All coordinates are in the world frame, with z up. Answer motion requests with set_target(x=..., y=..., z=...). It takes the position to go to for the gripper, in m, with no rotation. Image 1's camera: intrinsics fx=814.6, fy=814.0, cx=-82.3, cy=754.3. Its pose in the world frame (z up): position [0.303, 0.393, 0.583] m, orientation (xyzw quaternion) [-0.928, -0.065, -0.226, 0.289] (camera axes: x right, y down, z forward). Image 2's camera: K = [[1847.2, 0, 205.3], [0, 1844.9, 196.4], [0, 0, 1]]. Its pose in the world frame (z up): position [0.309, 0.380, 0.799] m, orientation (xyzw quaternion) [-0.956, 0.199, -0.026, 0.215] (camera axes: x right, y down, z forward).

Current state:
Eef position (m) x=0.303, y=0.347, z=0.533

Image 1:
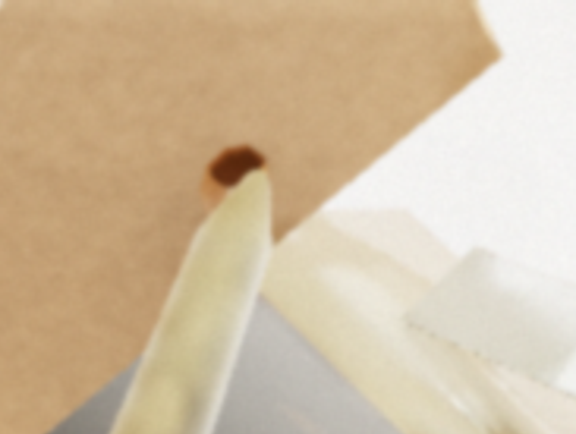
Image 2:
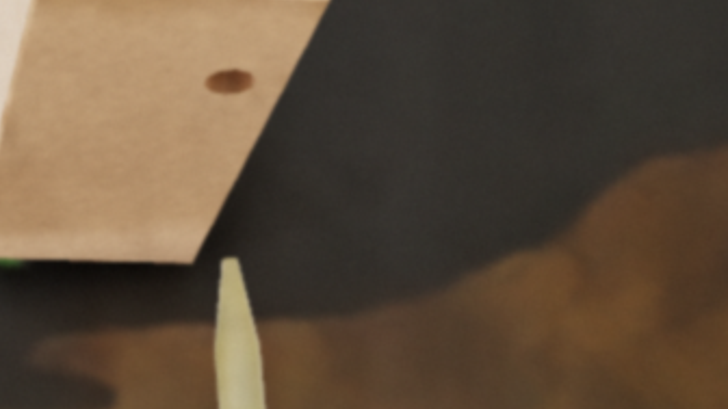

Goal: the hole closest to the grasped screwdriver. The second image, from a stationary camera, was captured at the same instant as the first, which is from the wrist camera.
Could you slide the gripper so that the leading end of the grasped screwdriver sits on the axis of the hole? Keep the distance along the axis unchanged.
set_target(x=0.305, y=0.346, z=0.527)
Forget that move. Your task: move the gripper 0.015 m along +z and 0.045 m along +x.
set_target(x=0.348, y=0.347, z=0.548)
